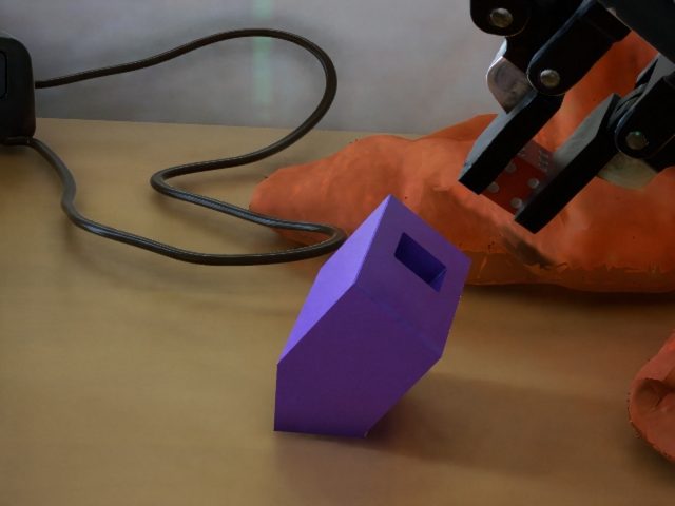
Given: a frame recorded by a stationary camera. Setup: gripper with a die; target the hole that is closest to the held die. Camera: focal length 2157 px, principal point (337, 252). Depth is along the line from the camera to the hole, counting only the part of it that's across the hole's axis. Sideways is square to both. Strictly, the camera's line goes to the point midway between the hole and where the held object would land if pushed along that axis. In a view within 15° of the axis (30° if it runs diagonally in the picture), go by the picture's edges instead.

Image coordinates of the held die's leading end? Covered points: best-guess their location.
(498, 192)

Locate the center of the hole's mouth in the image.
(420, 261)

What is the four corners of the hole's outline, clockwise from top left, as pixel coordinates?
(403, 231), (447, 267), (439, 293), (393, 256)

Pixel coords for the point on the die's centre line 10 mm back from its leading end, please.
(521, 165)

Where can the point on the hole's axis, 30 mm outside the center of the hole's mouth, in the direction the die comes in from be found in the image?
(494, 185)

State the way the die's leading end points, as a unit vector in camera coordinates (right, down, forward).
[-0.55, 0.68, 0.48]

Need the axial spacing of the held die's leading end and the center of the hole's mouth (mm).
27.4 mm

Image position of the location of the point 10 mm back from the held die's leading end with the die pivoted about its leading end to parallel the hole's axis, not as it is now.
(523, 166)

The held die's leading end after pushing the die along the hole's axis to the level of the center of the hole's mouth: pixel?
(432, 260)

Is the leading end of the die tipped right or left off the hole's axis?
right

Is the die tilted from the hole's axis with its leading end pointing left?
no

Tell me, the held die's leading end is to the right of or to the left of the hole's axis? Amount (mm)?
right, 2.0 mm

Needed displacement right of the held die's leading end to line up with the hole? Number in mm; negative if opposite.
-2.0

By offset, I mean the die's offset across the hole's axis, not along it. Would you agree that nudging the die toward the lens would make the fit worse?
No

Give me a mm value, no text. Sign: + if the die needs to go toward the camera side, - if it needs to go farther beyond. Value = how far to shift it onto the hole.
5.5

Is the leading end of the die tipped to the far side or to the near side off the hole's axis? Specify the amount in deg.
far side, 2 deg

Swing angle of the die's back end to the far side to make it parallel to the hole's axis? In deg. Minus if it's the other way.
2

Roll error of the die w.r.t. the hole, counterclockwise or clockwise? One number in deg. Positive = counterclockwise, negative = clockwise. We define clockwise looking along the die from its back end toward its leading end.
7

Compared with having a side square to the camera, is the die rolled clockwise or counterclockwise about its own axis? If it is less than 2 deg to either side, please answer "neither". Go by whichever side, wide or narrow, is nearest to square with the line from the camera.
counterclockwise
